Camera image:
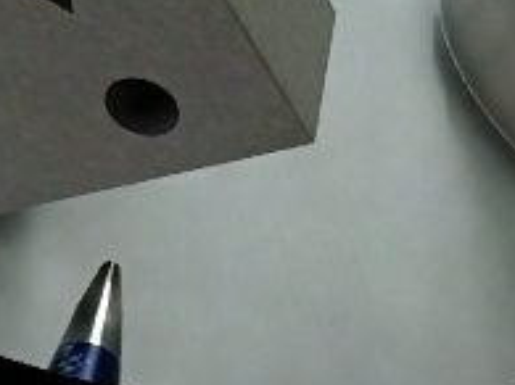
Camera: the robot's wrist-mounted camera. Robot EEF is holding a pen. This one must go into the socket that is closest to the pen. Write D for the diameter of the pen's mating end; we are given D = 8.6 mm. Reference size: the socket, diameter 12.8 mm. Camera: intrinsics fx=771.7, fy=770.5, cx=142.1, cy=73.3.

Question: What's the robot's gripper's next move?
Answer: Swing the pen's tail end 5° left and 9° away from the camera, pivoting on its leading end. Shift the pen 0.44 cm left and 0.64 cm away from the camera. Then slide it straight in.
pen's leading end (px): (110,267)
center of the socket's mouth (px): (141,107)
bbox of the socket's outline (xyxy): [104, 77, 179, 136]
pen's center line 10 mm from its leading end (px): (94,332)
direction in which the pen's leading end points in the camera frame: [0.15, -0.54, 0.82]
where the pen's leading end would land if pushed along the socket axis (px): (177,92)
